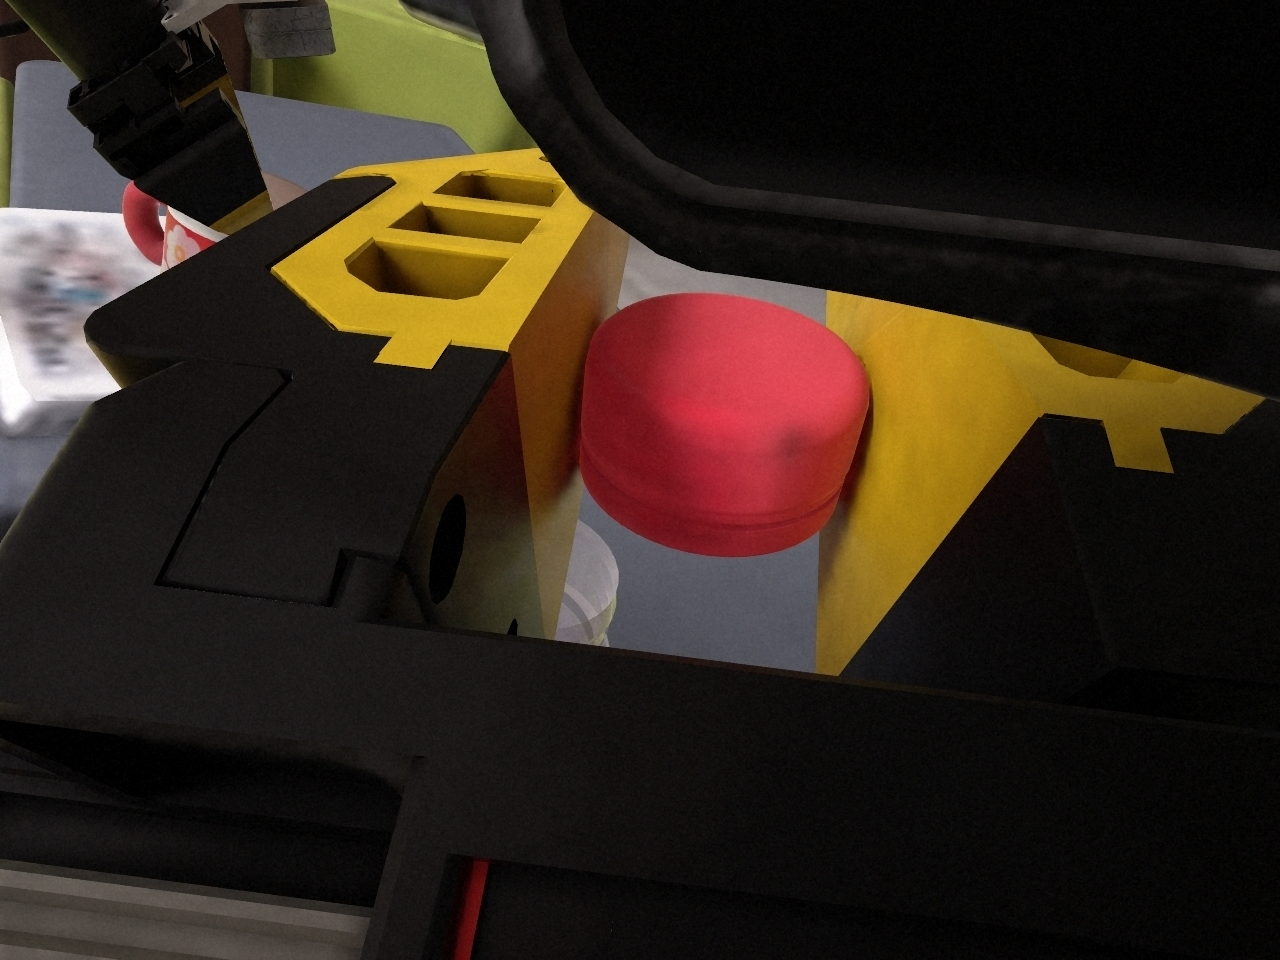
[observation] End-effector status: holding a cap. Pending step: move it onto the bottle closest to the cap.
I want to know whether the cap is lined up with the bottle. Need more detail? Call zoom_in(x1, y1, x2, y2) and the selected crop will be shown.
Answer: zoom_in(250, 180, 1030, 960)
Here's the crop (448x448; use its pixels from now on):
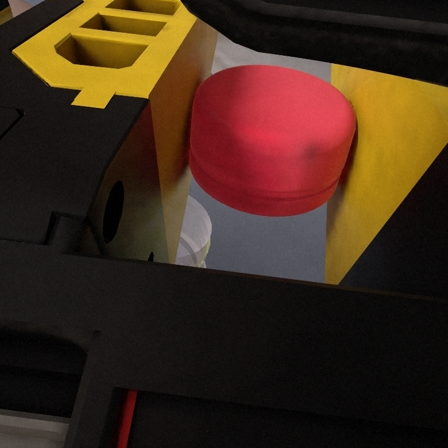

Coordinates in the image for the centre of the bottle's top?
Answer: [158, 226]

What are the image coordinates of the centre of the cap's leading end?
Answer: [263, 166]

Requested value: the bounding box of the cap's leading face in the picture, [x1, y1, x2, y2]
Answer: [189, 126, 336, 217]

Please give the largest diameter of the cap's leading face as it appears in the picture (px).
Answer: 150 px

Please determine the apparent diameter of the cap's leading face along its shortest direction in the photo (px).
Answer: 88 px

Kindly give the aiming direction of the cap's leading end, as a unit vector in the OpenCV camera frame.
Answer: [-0.09, 0.79, 0.61]

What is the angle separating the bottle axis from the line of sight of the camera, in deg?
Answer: 47 deg

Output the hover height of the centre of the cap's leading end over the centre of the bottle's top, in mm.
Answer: 30.9 mm

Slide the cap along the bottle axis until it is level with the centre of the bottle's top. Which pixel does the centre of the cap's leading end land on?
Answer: [221, 264]

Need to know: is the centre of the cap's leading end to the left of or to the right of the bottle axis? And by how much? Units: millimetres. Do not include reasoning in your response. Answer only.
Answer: right, 18.2 mm

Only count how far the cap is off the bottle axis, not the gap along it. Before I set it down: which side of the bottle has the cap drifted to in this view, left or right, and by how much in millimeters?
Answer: Right, 18.2 millimeters

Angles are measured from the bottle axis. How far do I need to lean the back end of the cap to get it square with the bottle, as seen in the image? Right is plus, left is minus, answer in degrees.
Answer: 11°

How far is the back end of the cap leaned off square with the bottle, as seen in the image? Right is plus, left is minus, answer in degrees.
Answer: -11°

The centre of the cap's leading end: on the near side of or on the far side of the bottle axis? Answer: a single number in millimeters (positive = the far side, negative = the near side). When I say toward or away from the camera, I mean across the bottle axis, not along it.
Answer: -5.2

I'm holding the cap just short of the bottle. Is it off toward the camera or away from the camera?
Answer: It's off toward the camera.

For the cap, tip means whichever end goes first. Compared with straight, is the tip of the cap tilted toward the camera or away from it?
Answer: The tip is tilted 4° away from the camera.

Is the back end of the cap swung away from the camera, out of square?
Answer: No
